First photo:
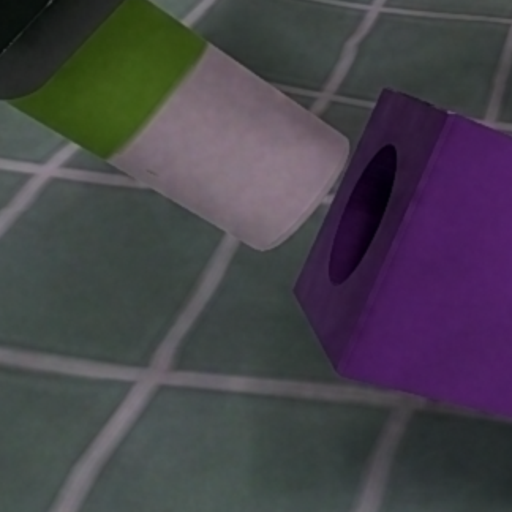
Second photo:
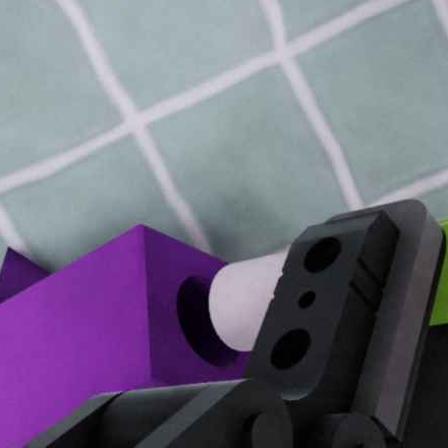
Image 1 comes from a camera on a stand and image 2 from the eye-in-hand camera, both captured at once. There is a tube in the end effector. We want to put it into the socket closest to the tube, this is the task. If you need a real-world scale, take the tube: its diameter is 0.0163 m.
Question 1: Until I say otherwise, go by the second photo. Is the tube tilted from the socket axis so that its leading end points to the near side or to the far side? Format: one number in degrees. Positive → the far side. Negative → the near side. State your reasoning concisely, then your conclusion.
Leading end at [236, 307]
10 mm back along its center line: [277, 300]
If it were straight, that would be at [278, 287]
The difference has a component of 4.1 px to the near side
At about 2.88 px/mm, that's 4.1 / 2.88 = 1.4 mm
Its back end leans asin(1.4 / 10) = 8° that way, so its leading end points to the far side
=> 8

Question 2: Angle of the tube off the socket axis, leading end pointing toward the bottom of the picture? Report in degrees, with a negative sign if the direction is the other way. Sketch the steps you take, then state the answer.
Leading end at [236, 307]
10 mm back along its center line: [277, 300]
If it were straight, that would be at [278, 287]
The difference has a component of 11.4 px toward the bottom of the picture
At about 5.55 px/mm, that's 11.4 / 5.55 = 2.1 mm
Its back end leans asin(2.1 / 10) = 12° that way, so its leading end points toward the top of the picture
=> -12
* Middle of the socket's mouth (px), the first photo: [362, 213]
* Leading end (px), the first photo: [307, 195]
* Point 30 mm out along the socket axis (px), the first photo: [85, 120]
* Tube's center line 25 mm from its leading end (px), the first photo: [100, 63]
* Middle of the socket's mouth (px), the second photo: [210, 320]
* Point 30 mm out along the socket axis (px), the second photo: [336, 259]
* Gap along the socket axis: 6.7 mm
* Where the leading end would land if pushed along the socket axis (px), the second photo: [210, 320]
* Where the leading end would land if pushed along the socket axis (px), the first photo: [362, 213]

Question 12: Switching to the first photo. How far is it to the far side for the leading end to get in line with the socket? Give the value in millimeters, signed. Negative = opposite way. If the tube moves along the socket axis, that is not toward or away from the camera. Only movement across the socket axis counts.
0.0
